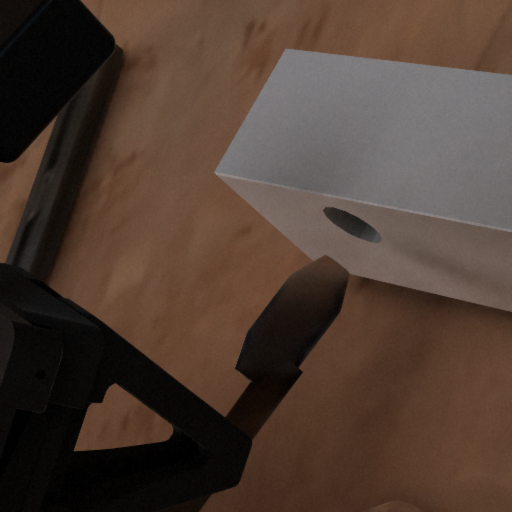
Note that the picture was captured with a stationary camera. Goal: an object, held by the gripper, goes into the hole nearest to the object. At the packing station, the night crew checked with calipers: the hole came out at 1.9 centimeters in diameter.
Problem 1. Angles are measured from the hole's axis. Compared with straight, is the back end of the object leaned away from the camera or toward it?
Away from the camera

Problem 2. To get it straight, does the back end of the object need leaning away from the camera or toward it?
Toward the camera

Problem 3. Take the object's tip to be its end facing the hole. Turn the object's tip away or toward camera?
away

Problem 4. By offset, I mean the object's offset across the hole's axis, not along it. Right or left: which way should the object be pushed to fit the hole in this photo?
It should be pushed to the left.

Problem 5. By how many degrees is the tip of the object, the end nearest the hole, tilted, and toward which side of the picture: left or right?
7.4° to the right

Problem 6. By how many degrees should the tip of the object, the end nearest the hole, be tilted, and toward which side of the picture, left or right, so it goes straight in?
7.4° to the left
